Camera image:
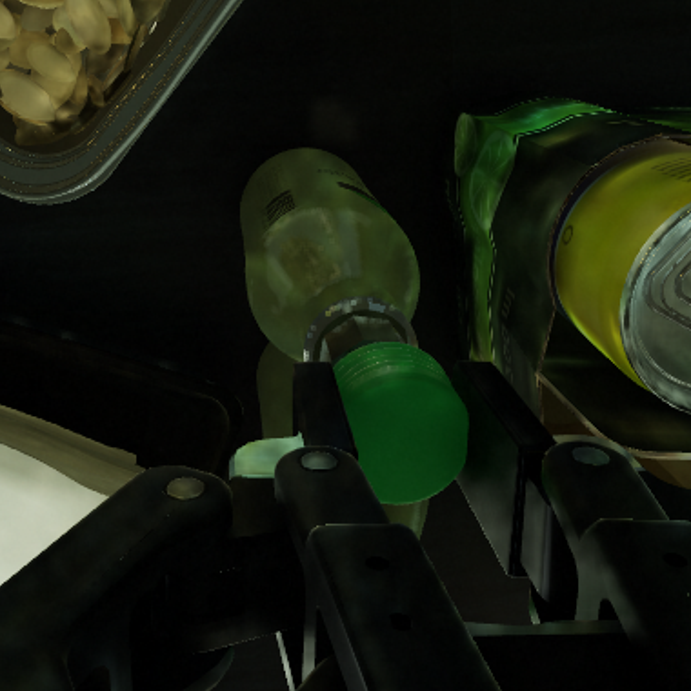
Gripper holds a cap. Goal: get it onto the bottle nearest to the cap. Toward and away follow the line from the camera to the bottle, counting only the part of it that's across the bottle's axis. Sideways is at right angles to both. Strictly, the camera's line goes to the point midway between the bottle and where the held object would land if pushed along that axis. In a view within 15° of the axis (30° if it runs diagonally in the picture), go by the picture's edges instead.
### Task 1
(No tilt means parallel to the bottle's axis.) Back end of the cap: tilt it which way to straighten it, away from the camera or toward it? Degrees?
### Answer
Away from the camera, 2°

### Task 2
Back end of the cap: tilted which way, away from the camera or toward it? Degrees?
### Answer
Toward the camera, 2°

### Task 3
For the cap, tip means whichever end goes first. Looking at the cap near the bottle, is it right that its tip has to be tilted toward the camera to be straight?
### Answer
Yes

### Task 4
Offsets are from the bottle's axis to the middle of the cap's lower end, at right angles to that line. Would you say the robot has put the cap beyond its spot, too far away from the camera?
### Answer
No
